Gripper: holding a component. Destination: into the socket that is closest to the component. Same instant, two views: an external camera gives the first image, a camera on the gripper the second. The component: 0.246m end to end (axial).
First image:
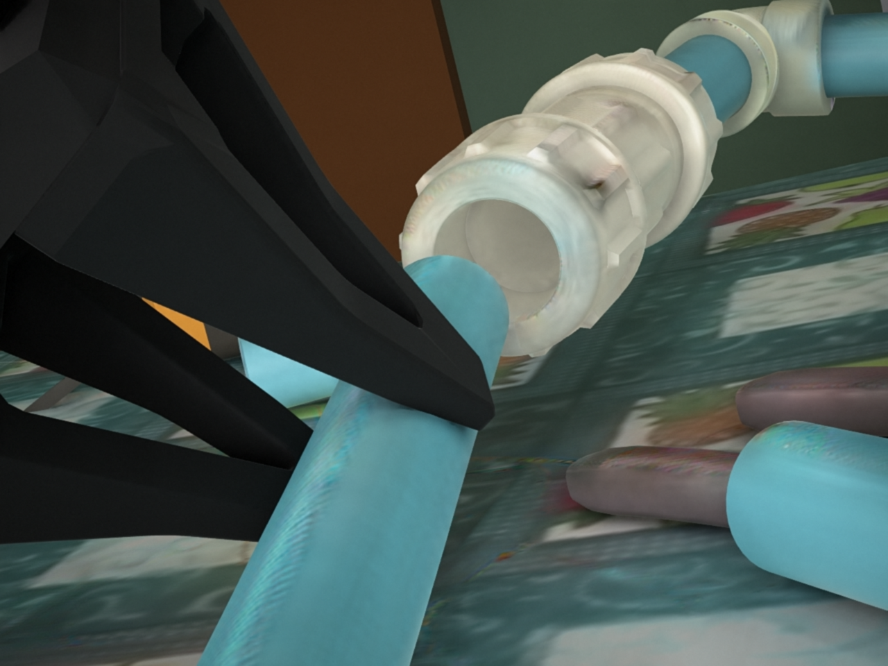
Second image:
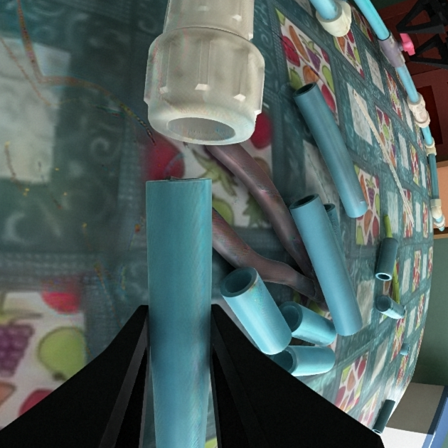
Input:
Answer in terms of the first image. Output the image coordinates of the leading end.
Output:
(445, 315)
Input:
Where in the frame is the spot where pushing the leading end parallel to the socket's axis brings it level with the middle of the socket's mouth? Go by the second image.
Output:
(184, 129)
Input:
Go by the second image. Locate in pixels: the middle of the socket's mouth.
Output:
(200, 130)
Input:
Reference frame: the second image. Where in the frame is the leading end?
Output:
(178, 177)
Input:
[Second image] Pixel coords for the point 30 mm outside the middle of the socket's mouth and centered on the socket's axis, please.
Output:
(190, 222)
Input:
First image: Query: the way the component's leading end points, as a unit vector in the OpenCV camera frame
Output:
[0.13, -0.34, 0.93]
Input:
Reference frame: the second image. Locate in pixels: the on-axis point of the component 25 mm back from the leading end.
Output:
(179, 255)
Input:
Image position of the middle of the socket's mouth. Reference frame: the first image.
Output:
(495, 262)
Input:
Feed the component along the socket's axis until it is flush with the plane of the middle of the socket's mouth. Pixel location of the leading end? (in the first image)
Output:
(477, 285)
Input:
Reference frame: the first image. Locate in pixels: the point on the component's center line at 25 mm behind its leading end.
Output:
(423, 369)
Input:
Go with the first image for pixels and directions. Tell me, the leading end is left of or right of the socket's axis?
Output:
Left
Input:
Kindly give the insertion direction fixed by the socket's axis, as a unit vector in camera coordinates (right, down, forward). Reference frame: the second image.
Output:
[0.12, -0.99, 0.08]
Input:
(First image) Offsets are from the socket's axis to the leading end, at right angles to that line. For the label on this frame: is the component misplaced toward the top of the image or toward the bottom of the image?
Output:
Bottom
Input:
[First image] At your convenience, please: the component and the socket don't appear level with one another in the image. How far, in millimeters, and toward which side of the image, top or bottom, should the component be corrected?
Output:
Toward the top, 4 mm
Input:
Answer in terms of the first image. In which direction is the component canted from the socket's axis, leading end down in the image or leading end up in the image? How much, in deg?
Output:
0.2° up
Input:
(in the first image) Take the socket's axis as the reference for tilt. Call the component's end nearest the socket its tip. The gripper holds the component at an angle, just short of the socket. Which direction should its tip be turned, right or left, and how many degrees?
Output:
Right, 12.2 degrees
